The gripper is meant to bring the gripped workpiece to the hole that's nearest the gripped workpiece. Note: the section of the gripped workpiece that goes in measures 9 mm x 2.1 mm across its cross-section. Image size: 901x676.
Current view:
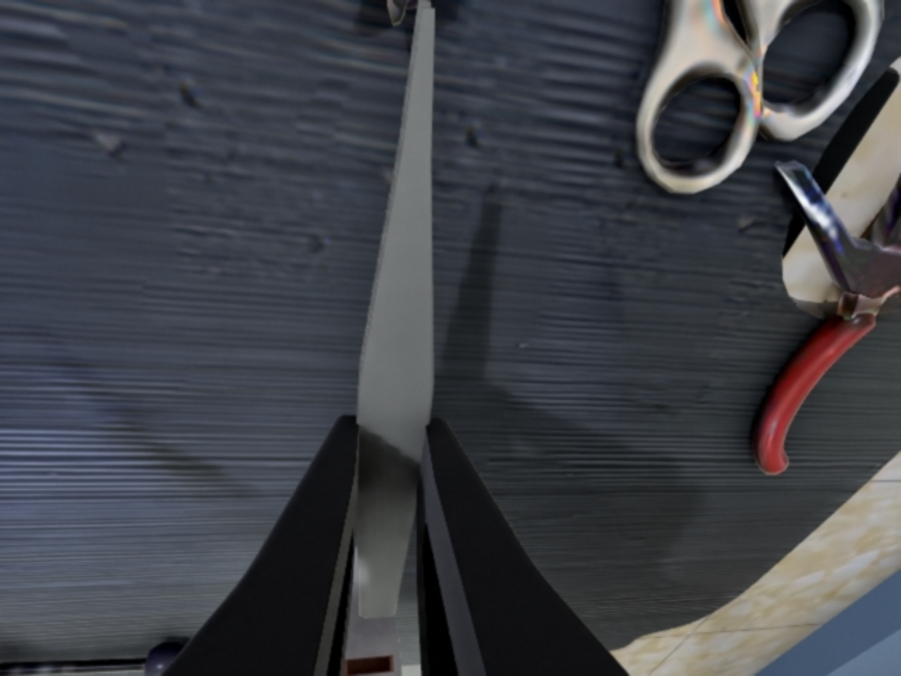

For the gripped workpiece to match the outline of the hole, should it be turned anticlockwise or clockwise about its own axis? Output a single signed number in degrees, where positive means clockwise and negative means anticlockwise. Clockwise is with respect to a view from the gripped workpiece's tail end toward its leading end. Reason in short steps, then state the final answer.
Across its leading end, its midline runs from (359, 614) to (394, 612)
Matched to the hole, that would run from (359, 614) to (394, 611)
So it's rolled about 2° clockwise
So: -2

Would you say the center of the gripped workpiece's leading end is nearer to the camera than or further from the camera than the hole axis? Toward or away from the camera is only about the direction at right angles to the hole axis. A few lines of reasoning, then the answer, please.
Leading end at (377, 613), hole at (368, 665)
Gap along the axis ≈ 19.2 mm
Pushed straight in, it lands at (373, 649)
Its miss has a component of 16.6 px further from the camera
Scale that way ≈ 4.58 px/mm
Offset = 16.6 / 4.58 = 3.6 mm
So: further

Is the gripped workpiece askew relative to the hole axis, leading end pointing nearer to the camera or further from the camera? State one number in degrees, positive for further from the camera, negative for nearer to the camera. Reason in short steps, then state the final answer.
If it were straight, the gripped workpiece would be seen about 24° from end-on
It's seen about 24° from end-on
Its tail end leans 24 - 24 = 0°
So: 0

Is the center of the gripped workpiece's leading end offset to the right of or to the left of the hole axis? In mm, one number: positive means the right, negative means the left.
0.7
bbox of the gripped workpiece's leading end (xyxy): [359, 608, 394, 618]
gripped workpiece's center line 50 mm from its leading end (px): (387, 473)
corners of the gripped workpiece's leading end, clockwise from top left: (359, 609), (394, 608), (394, 616), (359, 618)
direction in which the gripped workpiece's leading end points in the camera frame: [-0.12, 0.78, 0.61]
